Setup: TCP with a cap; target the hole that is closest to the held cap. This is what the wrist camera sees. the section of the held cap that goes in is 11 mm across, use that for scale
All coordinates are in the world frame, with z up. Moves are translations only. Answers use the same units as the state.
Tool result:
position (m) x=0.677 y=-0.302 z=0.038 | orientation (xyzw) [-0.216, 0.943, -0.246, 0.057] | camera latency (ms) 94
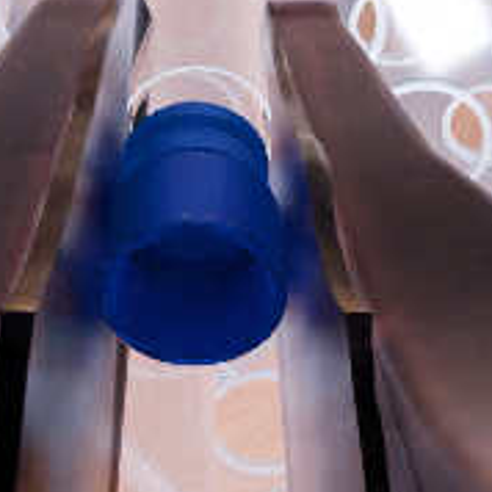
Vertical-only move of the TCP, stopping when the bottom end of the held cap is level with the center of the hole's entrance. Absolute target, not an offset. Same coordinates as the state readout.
x=0.677 y=-0.302 z=0.035
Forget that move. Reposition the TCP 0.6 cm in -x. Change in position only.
x=-0.006 y=0.000 z=0.000
